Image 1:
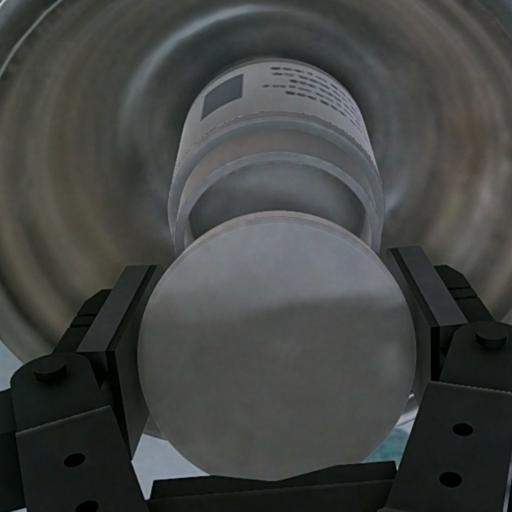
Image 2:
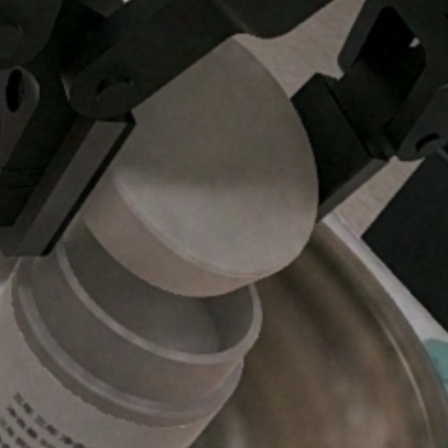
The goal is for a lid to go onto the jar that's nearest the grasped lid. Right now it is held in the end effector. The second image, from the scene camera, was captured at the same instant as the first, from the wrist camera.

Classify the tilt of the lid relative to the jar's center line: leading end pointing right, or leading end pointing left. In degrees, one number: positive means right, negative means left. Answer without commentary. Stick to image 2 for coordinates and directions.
-18
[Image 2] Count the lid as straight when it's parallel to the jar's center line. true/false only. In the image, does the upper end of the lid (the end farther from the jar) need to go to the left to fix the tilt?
true
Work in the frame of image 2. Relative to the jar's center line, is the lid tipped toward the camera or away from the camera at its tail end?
Toward
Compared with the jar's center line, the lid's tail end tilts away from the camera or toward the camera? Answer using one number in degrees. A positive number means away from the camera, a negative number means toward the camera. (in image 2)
-18
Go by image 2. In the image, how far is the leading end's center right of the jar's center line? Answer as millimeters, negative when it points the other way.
-8.2
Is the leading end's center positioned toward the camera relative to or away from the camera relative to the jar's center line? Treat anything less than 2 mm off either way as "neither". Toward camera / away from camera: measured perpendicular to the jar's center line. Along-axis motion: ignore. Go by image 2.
Away
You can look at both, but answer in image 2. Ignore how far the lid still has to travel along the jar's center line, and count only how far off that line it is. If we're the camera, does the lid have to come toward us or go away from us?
toward us
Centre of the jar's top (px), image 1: (278, 244)
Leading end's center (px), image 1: (278, 338)
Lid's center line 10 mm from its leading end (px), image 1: (277, 353)
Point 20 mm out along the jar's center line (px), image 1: (280, 304)
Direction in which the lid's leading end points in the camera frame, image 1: [-0.04, -0.05, 1.00]
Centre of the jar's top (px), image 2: (161, 267)
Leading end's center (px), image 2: (175, 163)
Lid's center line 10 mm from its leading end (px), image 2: (208, 141)
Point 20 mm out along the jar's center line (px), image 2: (213, 188)
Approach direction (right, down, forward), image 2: [-0.44, 0.76, 0.48]
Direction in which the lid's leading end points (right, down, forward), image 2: [-0.57, 0.41, 0.71]
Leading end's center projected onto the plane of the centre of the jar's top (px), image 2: (140, 220)
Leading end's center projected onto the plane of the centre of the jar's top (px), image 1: (277, 292)
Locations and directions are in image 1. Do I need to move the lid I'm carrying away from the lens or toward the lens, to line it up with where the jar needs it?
I need to move it toward the lens.
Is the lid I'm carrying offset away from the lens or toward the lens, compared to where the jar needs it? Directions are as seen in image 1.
It's offset away from the lens.
